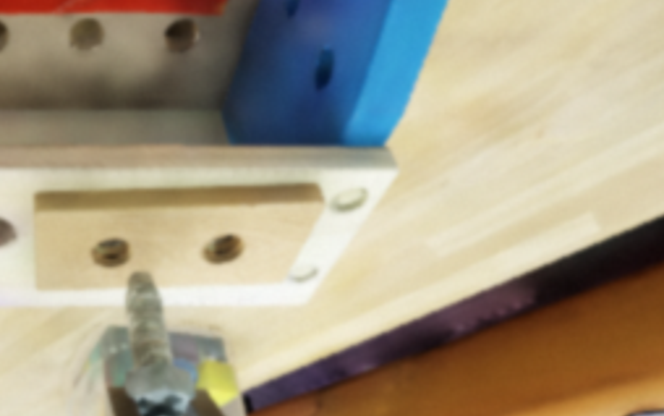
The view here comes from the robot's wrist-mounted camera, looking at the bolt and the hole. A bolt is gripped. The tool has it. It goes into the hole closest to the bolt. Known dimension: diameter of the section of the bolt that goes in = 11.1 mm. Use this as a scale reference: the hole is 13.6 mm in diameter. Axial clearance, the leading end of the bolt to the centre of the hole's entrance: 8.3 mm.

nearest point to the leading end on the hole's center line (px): (114, 274)

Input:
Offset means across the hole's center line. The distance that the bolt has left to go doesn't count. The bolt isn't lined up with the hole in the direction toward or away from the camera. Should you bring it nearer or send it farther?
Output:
Nearer
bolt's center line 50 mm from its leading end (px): (158, 407)
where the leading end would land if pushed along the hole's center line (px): (137, 259)
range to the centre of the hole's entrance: 20.3 cm

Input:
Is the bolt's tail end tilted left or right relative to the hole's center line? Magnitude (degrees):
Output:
0°
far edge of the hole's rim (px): (114, 266)
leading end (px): (140, 279)

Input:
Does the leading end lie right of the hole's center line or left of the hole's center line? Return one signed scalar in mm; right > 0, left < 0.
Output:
7.9

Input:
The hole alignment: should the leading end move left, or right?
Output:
left
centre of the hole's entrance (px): (112, 254)
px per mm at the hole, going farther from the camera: 2.0

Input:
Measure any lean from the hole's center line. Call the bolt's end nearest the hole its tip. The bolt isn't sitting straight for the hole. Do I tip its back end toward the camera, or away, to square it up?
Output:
Away

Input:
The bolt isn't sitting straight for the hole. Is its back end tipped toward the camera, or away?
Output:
Toward
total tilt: 8°
